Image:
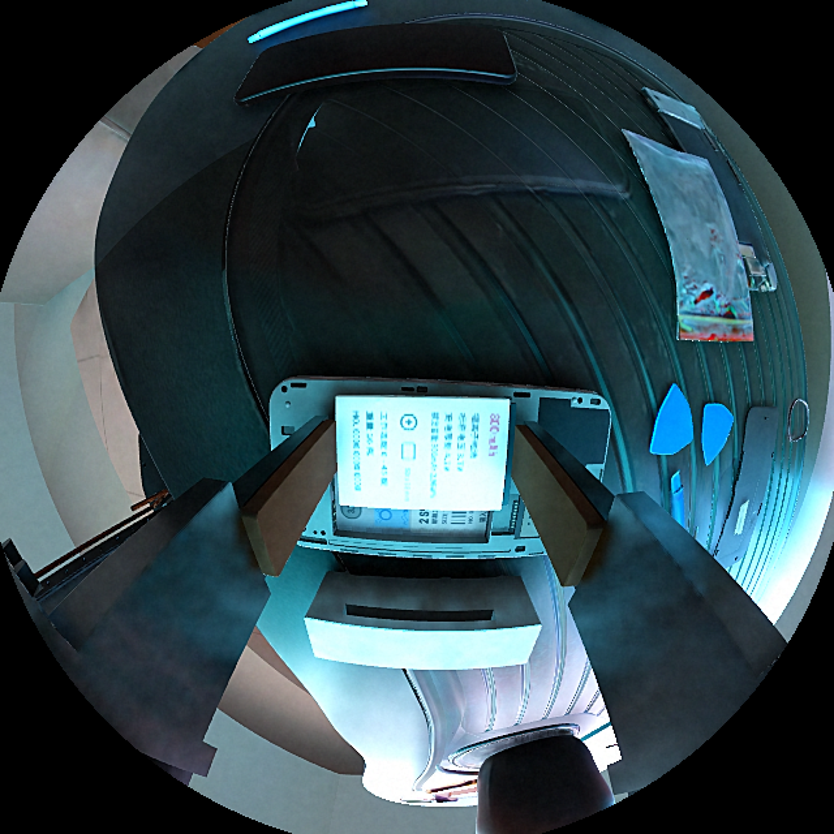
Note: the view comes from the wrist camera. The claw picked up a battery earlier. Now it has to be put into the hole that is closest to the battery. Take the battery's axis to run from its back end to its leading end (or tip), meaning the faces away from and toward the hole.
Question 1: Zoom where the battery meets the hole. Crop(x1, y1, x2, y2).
crop(260, 270, 660, 670)
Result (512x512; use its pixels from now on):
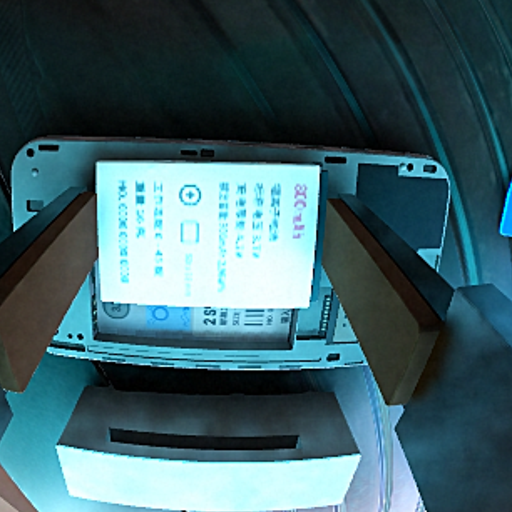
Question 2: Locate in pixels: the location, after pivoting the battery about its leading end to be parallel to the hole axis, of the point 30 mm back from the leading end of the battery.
(213, 176)
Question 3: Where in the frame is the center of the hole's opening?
(203, 442)
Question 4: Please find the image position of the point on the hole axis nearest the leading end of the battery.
(210, 318)
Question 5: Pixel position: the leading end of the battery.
(208, 303)
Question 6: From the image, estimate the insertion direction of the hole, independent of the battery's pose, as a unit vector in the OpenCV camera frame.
[-0.03, 0.99, 0.15]
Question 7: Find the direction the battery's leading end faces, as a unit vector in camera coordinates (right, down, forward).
[-0.02, 0.99, 0.13]
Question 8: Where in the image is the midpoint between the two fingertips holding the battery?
(210, 226)
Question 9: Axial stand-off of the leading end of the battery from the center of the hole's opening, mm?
39 mm
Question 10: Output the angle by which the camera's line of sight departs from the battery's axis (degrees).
65.6 degrees
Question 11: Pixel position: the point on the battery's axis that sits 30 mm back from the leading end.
(211, 176)
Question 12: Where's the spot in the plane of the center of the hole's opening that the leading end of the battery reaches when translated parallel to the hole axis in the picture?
(202, 424)
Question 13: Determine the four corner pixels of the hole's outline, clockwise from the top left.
(108, 427), (299, 434), (302, 448), (104, 440)
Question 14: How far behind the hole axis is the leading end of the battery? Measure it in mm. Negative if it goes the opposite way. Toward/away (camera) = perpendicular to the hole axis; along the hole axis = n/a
7
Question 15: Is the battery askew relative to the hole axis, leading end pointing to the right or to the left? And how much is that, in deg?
Right, 1.0 degrees
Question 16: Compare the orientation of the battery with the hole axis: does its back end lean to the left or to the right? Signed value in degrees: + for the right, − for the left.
-1.0
